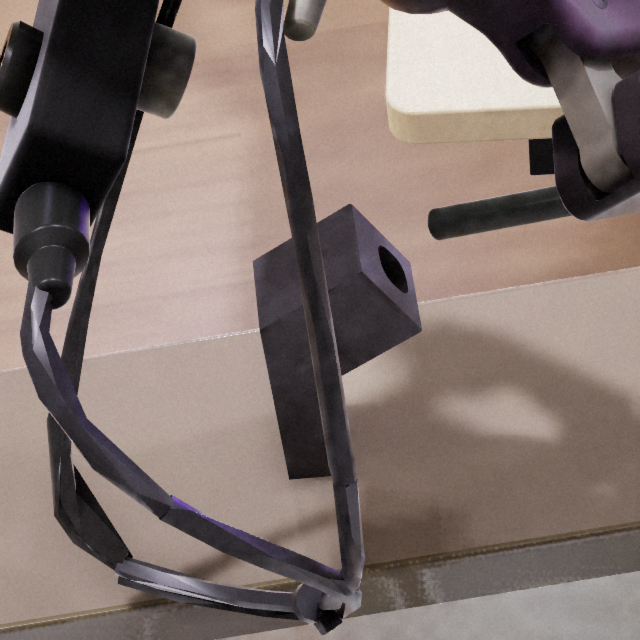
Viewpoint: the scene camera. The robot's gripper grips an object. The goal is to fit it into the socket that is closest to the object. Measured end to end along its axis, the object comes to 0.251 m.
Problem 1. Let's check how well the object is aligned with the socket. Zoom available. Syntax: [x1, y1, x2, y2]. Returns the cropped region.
[280, 140, 500, 360]
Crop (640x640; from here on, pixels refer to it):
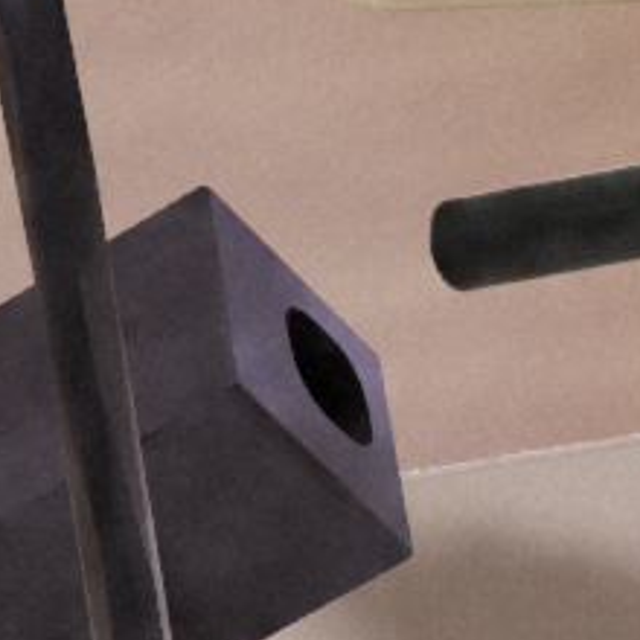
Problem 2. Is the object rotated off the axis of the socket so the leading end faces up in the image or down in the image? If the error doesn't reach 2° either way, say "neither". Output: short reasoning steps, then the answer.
Leading end at (439, 249)
10 mm back along its center line: (544, 229)
If it were straight, that would be at (533, 195)
The difference has a component of 35.5 px down in the image
At about 11.28 px/mm, that's 35.5 / 11.28 = 3.1 mm
Its back end leans asin(3.1 / 10) = 18° that way, so its leading end points up in the image
Answer: up
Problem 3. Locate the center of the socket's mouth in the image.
(329, 376)
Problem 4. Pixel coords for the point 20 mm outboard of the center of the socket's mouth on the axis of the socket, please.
(514, 270)
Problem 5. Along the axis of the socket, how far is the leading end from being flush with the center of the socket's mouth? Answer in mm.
14.4 mm
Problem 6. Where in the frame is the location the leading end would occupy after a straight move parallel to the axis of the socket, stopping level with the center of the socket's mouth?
(307, 325)
